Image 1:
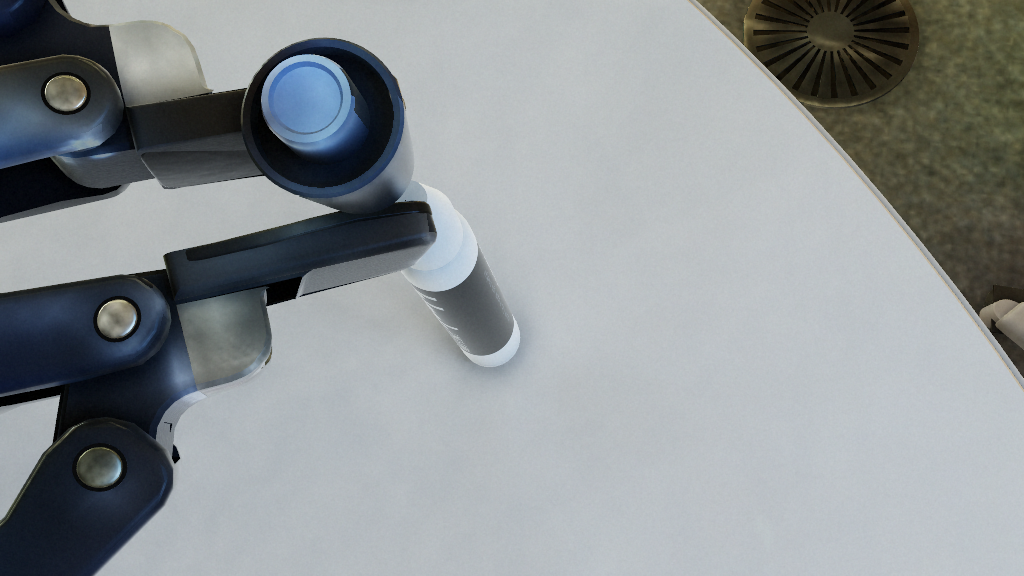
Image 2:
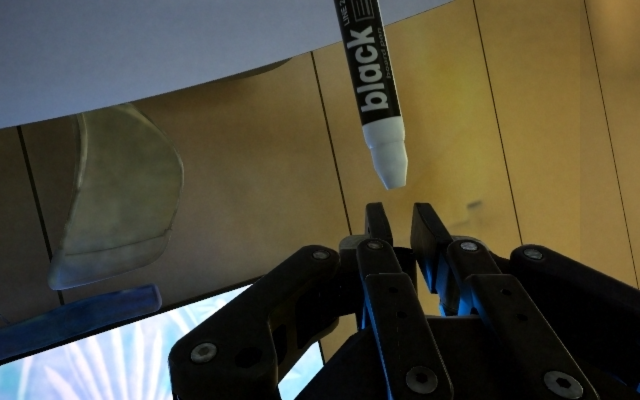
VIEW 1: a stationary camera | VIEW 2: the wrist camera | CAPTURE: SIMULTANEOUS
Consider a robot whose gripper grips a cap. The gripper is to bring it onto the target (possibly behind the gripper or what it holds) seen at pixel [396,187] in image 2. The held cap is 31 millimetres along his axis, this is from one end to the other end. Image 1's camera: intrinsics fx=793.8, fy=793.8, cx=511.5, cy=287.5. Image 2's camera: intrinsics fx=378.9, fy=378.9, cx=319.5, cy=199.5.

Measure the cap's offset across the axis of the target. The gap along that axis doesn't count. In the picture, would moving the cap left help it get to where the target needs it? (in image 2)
No
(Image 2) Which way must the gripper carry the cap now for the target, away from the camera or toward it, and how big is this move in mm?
Away from the camera, 2 mm.
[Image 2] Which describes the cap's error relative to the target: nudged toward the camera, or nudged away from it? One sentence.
It's nudged toward the camera.
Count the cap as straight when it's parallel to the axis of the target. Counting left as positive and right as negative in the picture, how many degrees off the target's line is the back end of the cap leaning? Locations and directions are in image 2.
14°
